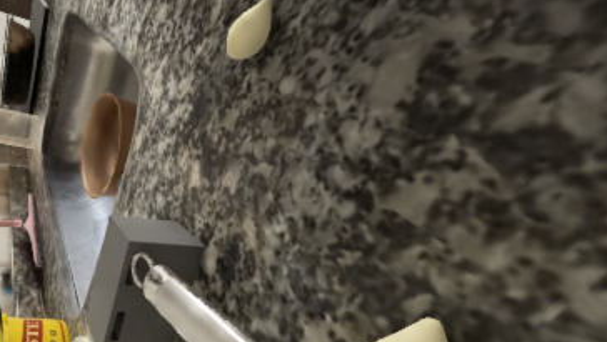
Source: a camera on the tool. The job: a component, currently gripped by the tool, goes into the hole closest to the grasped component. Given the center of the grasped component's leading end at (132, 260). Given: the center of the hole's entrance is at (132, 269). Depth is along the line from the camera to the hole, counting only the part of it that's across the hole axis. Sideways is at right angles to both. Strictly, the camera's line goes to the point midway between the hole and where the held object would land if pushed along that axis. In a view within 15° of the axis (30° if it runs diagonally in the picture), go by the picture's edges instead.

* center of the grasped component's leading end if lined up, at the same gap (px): (132, 269)
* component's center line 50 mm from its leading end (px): (182, 307)
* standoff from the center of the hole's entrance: 0.2 mm

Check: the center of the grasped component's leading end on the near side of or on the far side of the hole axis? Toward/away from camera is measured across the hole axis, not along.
near side

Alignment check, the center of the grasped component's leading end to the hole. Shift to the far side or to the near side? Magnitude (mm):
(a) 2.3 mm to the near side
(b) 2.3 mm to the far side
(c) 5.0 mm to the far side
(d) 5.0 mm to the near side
c
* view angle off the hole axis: 36°

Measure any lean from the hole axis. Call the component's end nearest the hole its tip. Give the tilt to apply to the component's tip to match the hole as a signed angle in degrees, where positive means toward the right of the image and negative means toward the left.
+8°
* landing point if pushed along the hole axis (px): (132, 260)
